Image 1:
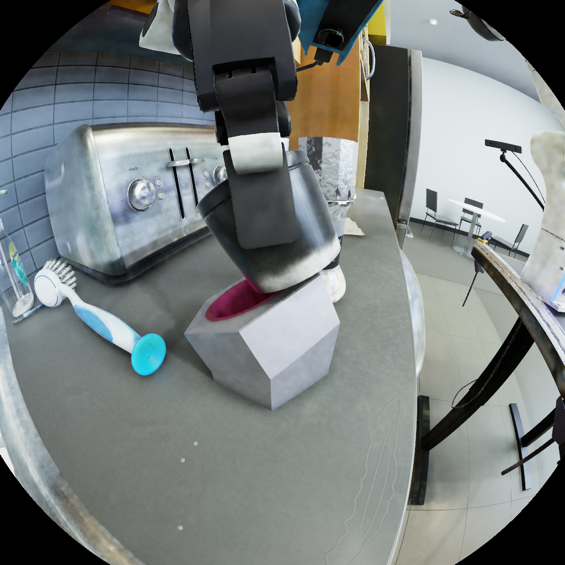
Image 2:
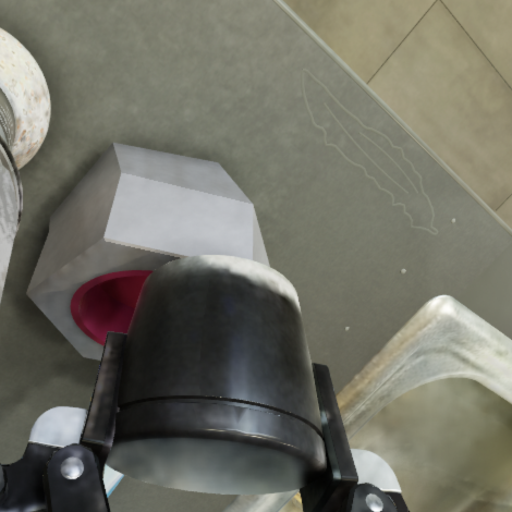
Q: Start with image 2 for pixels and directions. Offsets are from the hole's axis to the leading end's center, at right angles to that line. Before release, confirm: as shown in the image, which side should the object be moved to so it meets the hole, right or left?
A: Left
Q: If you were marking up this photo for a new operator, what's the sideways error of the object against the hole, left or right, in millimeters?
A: Right, 21.4 mm
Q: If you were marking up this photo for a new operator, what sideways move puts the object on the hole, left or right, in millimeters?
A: Left, 21.4 mm
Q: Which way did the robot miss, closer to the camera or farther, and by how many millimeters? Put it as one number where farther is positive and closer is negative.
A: -29.3 mm
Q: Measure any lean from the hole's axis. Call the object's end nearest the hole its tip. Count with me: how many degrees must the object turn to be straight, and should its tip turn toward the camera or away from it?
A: 3 degrees, away from the camera.
